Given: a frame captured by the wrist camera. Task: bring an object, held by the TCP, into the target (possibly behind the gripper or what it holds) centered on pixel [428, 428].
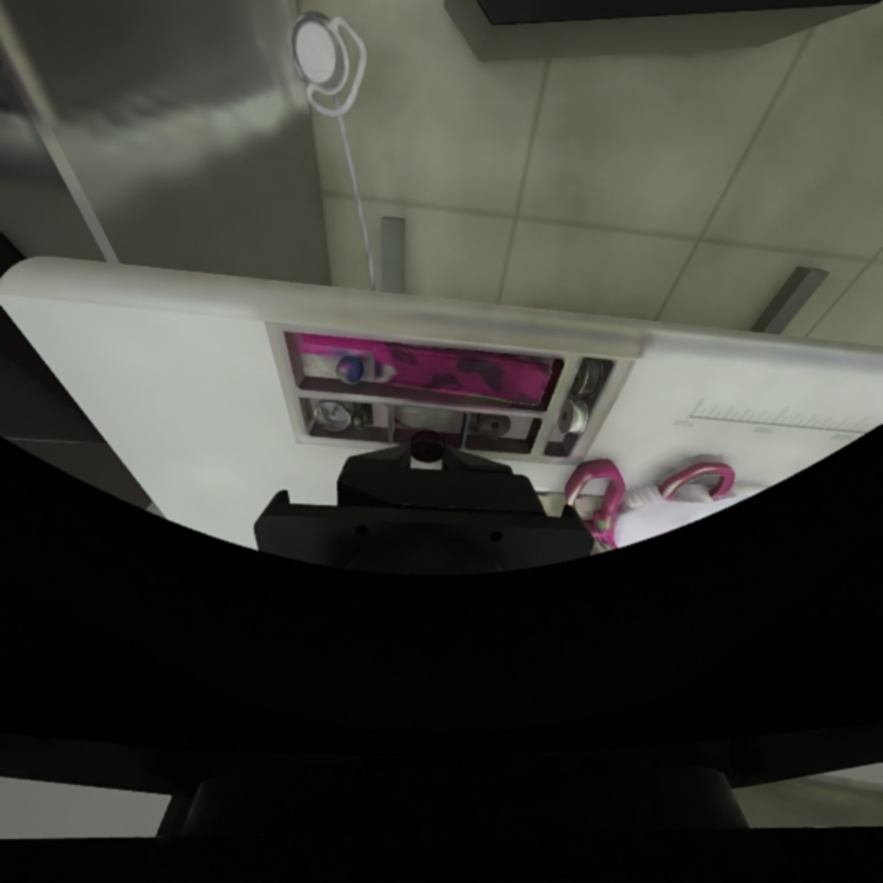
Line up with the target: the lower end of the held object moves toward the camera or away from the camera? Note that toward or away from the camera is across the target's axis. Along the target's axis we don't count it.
toward
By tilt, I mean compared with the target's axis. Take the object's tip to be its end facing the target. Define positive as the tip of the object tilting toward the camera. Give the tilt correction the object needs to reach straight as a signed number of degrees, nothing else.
-6
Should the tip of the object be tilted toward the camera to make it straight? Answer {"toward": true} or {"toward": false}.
{"toward": false}
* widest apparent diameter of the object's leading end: 34 px
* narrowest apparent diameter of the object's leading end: 23 px
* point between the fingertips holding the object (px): (427, 452)
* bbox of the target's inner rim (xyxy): [391, 405, 468, 448]
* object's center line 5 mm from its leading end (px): (427, 447)
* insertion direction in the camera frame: [0.01, -0.66, 0.75]
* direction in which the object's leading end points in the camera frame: [0.01, -0.73, 0.68]
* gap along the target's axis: 4 mm
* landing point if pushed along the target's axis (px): (428, 437)
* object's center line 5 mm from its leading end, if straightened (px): (427, 447)
